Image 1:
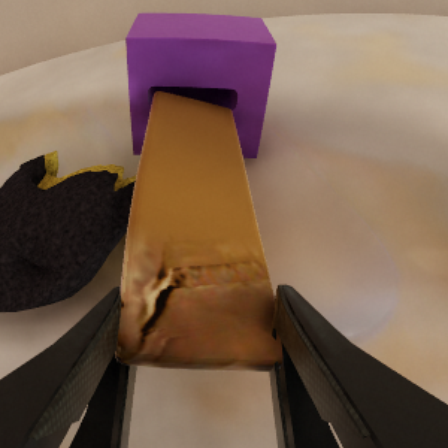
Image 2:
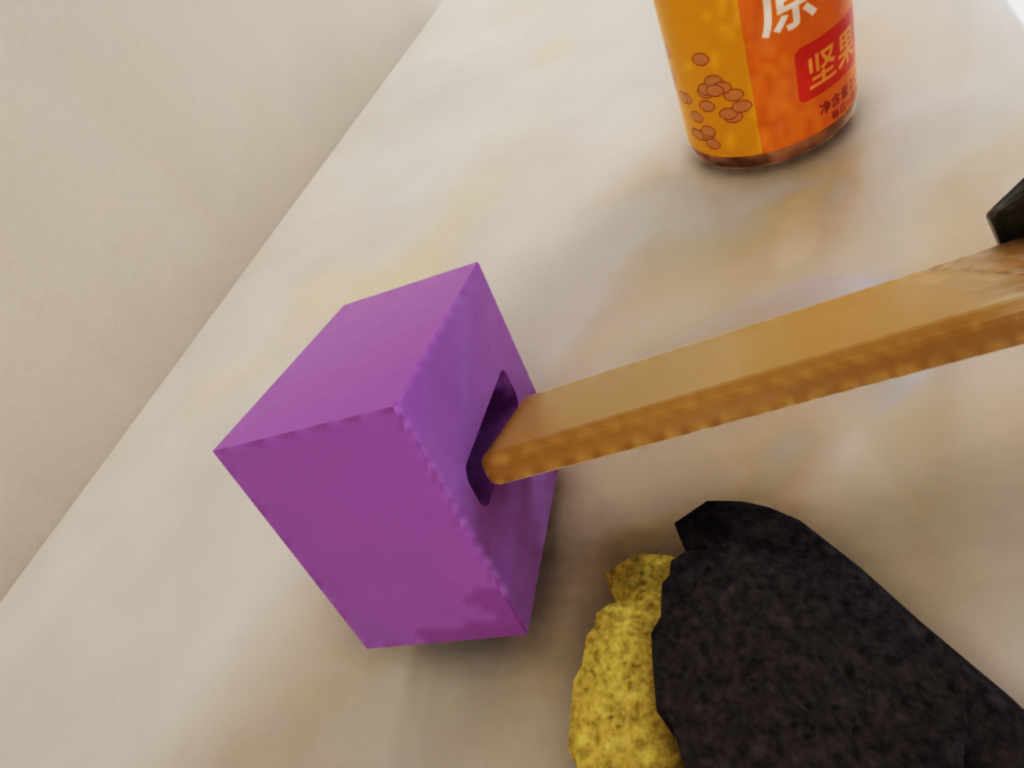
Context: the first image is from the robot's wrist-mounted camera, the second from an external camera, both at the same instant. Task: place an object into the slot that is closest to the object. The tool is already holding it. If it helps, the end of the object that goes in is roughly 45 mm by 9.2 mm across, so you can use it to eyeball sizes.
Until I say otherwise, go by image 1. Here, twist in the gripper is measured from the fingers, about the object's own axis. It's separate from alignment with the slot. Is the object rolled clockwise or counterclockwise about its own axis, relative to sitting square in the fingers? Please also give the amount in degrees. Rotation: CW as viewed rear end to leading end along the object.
17.4° clockwise
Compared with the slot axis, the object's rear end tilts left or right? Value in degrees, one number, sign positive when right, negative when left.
1.3
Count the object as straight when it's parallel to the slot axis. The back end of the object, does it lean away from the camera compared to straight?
No
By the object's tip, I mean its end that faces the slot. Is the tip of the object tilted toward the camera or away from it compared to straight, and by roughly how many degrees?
Away from the camera, 4.4°
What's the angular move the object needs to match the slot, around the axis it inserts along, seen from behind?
13.9 degrees counterclockwise
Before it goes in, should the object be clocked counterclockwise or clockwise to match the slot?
counterclockwise
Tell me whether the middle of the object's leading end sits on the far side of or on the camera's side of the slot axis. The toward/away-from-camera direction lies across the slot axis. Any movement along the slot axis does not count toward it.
far side
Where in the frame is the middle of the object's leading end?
[192, 104]
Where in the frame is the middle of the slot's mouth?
[192, 98]
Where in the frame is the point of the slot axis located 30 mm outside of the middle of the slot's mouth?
[192, 127]
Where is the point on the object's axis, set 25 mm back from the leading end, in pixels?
[193, 125]
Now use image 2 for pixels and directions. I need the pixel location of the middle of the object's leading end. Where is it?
[506, 438]
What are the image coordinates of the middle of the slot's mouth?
[495, 432]
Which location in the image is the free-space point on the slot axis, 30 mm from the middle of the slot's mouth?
[597, 410]
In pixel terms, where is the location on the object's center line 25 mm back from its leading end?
[588, 413]
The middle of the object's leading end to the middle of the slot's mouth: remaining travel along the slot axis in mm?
2 mm
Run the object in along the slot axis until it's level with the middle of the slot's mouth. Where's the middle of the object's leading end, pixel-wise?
[499, 439]
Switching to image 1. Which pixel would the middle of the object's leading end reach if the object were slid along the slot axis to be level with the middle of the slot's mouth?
[192, 102]
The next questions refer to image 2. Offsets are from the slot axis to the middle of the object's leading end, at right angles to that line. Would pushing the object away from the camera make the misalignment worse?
Yes
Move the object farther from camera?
No
